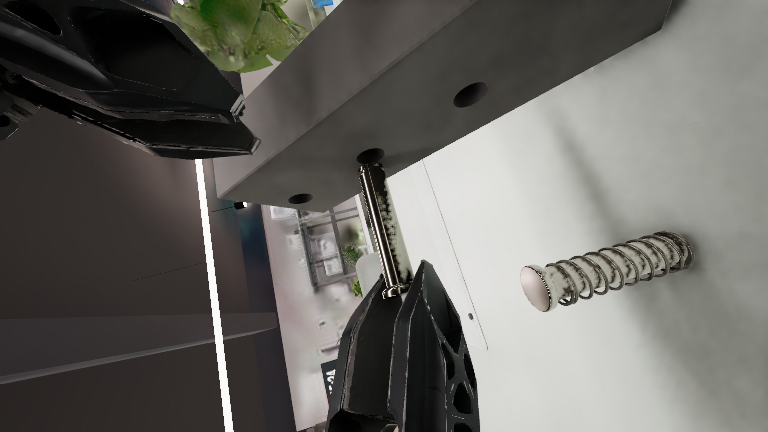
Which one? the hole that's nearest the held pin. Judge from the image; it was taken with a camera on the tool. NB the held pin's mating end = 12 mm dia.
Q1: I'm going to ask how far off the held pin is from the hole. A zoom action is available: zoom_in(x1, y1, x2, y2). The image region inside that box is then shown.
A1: zoom_in(280, 110, 430, 260)
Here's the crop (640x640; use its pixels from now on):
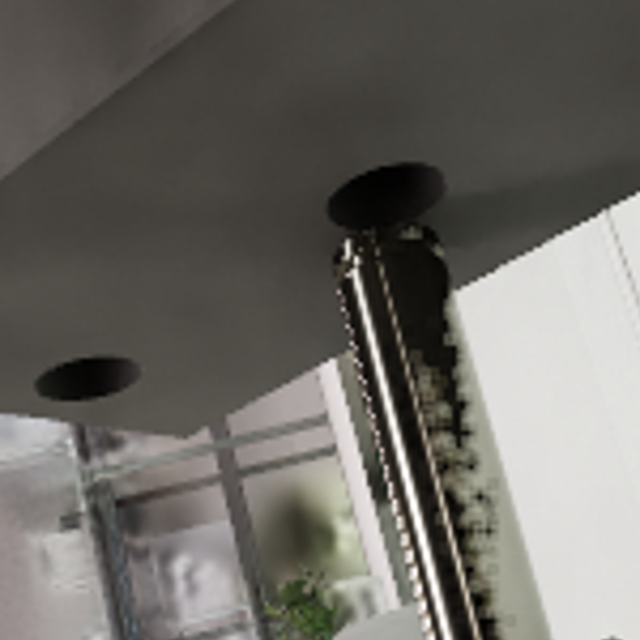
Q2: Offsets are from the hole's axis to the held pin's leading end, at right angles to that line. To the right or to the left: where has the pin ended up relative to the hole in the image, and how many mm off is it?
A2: To the left, 1.8 mm
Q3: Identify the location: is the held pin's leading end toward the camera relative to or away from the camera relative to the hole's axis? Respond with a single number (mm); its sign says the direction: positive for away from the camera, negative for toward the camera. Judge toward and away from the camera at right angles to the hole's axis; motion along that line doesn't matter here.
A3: 8.1
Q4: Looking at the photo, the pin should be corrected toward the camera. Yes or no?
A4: Yes
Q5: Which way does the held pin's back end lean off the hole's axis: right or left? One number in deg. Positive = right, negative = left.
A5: -1
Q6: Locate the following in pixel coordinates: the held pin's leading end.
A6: (384, 248)
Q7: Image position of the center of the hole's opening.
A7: (387, 197)
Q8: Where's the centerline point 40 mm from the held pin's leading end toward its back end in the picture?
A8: (479, 602)
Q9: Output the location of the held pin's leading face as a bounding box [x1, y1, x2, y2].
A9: [330, 218, 438, 276]
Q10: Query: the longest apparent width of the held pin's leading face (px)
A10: 111 px
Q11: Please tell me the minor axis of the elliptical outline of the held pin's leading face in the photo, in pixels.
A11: 52 px
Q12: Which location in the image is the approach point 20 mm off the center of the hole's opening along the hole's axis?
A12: (438, 375)
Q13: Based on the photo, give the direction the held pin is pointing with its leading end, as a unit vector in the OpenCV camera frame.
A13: [-0.25, -0.92, 0.30]
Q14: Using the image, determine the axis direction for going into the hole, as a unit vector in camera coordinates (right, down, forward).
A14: [-0.26, -0.92, 0.27]
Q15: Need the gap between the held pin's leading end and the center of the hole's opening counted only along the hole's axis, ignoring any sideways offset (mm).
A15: 1.5 mm
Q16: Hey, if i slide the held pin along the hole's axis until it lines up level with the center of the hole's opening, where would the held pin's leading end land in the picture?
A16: (380, 236)
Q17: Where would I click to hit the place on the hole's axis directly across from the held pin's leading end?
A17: (390, 210)
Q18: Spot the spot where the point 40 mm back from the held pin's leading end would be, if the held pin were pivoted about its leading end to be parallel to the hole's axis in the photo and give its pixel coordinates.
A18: (485, 603)
